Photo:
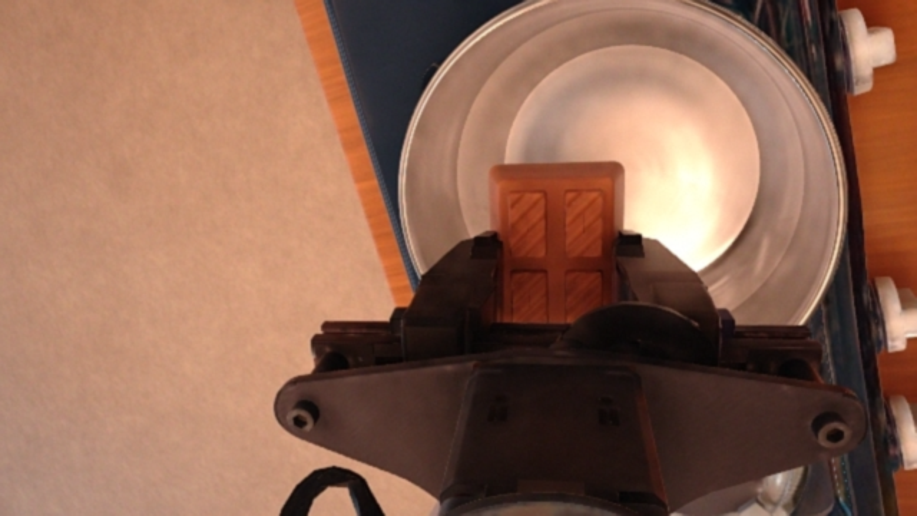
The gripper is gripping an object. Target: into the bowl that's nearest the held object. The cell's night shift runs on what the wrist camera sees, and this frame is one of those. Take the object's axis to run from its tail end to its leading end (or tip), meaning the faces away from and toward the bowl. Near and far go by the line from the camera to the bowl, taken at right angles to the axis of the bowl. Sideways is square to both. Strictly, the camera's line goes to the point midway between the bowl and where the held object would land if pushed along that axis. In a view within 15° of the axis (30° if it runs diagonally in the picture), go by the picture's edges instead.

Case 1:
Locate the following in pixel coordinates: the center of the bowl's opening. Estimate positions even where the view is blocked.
[597, 218]
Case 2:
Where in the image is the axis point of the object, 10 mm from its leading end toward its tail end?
[556, 299]
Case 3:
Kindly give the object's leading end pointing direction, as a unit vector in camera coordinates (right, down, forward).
[0.14, -0.31, 0.94]
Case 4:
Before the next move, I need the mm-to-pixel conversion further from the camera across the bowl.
3.5
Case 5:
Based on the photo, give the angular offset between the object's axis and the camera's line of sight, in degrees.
20°
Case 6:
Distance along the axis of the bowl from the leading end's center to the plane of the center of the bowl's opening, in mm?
7.4 mm
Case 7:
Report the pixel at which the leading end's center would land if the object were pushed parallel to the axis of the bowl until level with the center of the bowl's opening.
[562, 275]
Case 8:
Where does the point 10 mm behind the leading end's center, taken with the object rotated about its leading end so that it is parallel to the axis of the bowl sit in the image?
[547, 300]
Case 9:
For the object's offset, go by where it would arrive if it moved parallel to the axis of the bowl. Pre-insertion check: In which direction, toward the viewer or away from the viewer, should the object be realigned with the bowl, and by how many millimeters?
Toward the viewer, 19.8 mm
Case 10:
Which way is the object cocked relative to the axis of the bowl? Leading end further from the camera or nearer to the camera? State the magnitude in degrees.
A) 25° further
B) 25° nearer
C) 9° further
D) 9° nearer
C
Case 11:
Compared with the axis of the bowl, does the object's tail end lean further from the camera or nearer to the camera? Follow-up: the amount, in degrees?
Nearer, 9°
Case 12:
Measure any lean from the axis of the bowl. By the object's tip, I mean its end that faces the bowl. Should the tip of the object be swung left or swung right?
It should be swung right.
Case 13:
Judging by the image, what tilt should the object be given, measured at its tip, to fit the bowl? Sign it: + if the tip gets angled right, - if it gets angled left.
10°
